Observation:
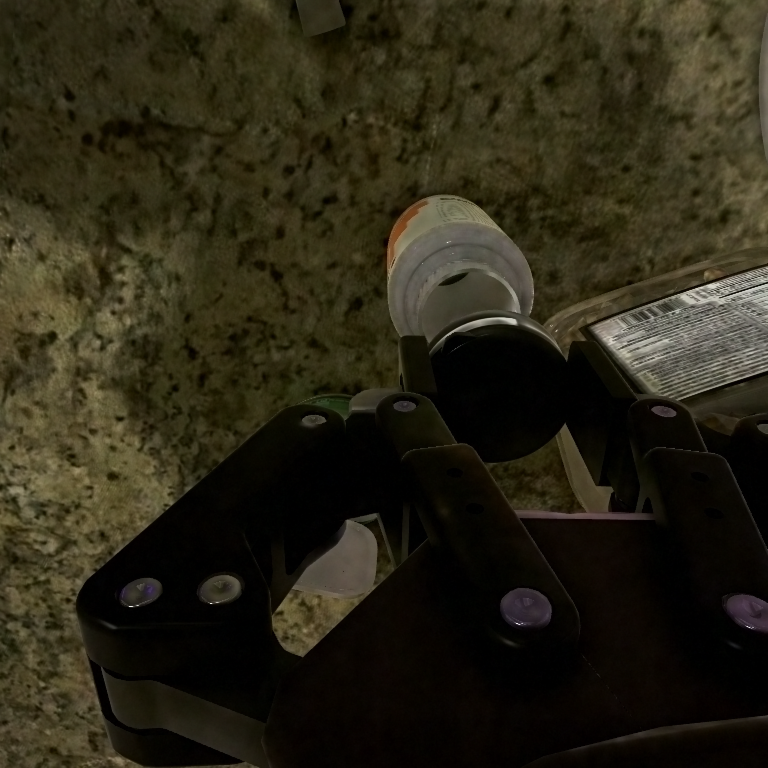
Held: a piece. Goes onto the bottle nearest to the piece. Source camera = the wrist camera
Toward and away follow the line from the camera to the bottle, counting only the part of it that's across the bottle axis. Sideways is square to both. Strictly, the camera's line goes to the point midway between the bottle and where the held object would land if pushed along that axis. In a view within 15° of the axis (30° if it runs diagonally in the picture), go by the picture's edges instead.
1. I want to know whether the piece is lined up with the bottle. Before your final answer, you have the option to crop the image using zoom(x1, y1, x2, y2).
zoom(300, 230, 610, 540)
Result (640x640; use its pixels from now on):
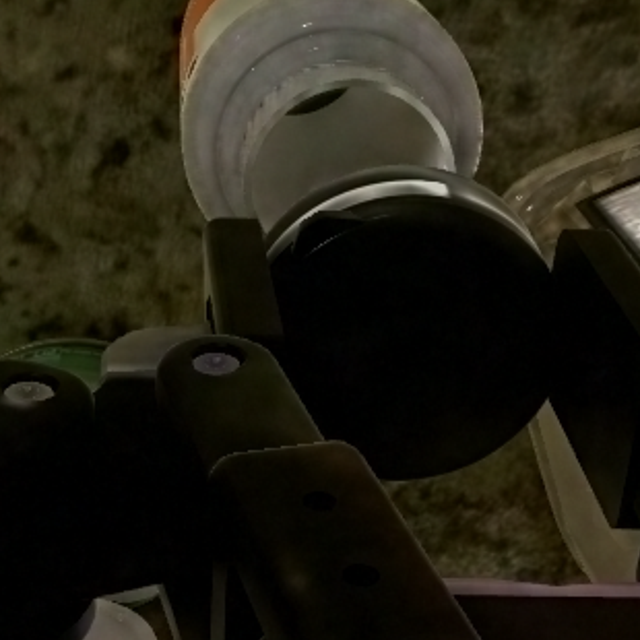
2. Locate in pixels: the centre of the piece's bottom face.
(392, 302)
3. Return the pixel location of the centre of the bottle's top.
(349, 183)
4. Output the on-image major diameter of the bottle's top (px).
215 px
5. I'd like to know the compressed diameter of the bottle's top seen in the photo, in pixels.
198 px
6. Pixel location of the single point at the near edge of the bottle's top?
(311, 86)
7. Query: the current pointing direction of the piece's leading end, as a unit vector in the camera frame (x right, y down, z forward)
[0.02, -0.47, 0.88]
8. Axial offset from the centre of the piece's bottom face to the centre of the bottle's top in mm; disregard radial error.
25 mm
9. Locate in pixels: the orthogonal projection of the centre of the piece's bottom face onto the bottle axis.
(372, 242)
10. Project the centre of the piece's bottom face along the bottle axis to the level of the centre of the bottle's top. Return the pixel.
(367, 238)
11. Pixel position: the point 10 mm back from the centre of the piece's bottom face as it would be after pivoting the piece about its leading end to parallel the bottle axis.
(404, 333)
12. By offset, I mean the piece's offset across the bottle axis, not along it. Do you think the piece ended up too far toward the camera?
No
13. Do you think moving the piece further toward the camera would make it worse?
No
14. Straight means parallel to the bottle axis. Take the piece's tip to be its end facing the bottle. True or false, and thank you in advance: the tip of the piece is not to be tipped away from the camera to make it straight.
False
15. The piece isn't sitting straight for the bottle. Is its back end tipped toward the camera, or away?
Away
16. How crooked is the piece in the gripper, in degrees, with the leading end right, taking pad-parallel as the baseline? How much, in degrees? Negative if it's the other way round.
1
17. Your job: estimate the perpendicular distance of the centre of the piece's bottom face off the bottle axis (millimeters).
9 mm
